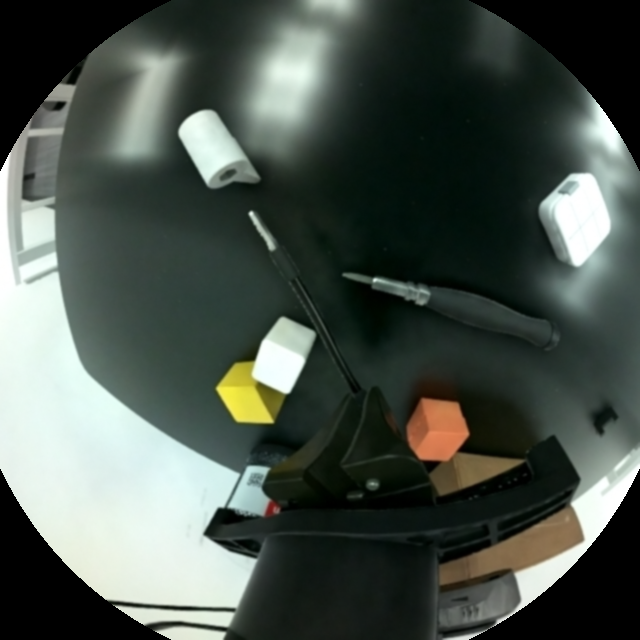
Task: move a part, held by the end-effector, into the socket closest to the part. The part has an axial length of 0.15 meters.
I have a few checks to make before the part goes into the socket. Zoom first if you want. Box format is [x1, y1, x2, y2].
[180, 160, 320, 300]
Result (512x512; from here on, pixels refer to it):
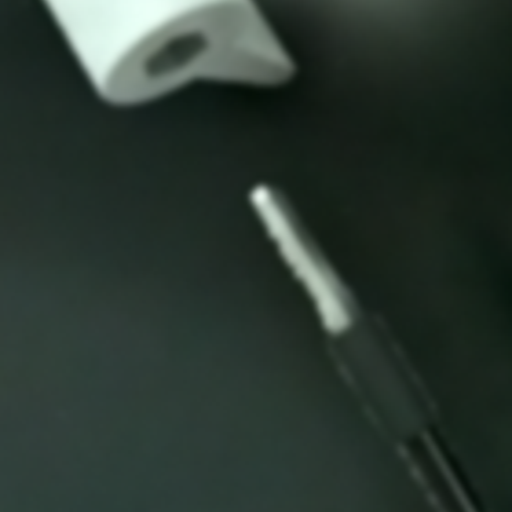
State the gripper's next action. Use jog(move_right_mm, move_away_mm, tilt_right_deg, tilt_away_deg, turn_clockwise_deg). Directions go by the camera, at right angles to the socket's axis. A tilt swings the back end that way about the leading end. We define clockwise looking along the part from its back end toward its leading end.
jog(-0.1, -1.8, 0, 0, 0)
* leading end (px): [262, 190]
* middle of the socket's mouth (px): [177, 53]
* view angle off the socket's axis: 67°
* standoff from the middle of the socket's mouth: 21.3 mm
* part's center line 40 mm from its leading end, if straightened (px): [430, 463]
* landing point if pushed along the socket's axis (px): [180, 57]
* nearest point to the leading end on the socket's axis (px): [260, 188]
